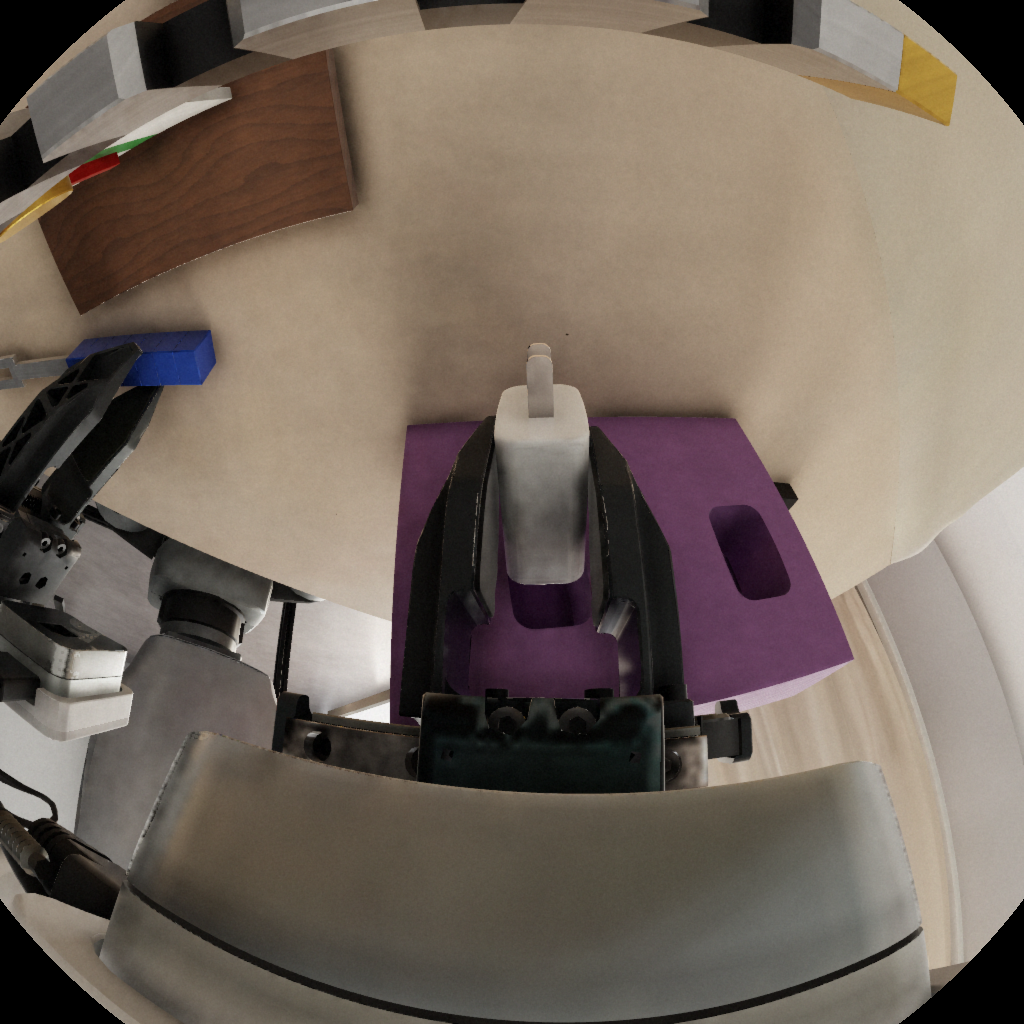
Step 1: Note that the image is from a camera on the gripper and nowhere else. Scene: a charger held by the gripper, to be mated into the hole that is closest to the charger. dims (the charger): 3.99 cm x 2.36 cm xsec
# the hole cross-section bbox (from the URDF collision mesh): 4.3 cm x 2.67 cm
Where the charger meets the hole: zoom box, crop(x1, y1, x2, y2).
crop(300, 230, 810, 740)
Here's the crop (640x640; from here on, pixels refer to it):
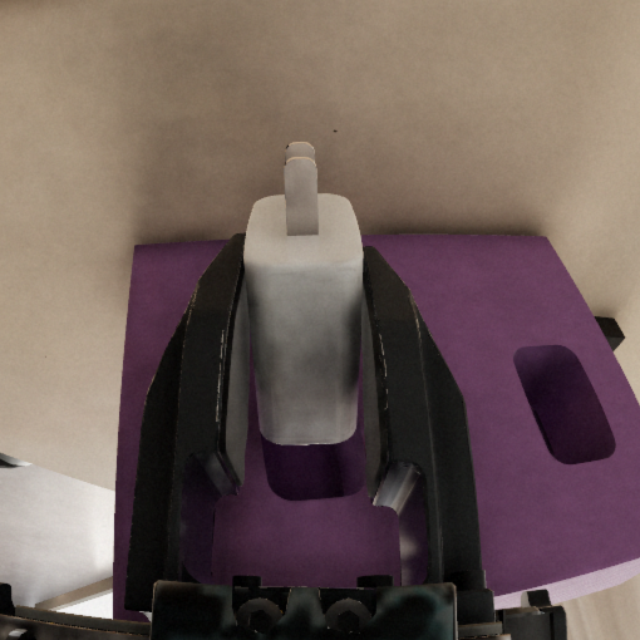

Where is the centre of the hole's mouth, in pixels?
(310, 424)

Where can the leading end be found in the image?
(307, 390)

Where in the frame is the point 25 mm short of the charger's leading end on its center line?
(305, 304)

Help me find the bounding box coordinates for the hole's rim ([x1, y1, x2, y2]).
[257, 359, 366, 500]

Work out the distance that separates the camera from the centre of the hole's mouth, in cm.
14.7 cm

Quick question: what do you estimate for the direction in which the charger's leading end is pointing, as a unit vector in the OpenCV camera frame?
[0.06, 0.82, 0.57]

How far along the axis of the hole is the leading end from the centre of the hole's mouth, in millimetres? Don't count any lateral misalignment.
10 mm

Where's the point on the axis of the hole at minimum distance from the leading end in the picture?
(314, 403)

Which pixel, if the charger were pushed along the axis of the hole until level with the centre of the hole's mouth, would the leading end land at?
(304, 412)

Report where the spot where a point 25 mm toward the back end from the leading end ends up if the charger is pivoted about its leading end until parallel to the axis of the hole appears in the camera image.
(317, 325)

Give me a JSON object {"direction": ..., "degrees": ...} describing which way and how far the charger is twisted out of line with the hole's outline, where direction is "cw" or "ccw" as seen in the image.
{"direction": "cw", "degrees": 8}

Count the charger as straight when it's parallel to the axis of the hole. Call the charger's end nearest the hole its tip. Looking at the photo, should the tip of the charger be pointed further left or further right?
It should be pointed further left.

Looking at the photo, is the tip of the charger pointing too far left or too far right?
It's pointing too far right.

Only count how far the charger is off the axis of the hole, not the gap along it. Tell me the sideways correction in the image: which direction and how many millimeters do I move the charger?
Right, 2 mm

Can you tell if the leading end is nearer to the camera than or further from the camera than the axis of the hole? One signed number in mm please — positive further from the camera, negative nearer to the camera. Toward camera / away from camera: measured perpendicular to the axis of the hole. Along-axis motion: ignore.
3

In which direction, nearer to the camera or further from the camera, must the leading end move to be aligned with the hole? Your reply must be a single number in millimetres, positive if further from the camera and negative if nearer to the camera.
-3

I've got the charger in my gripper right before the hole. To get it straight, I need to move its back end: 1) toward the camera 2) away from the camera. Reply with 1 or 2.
1

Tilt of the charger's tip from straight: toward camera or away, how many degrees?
Toward, 16°
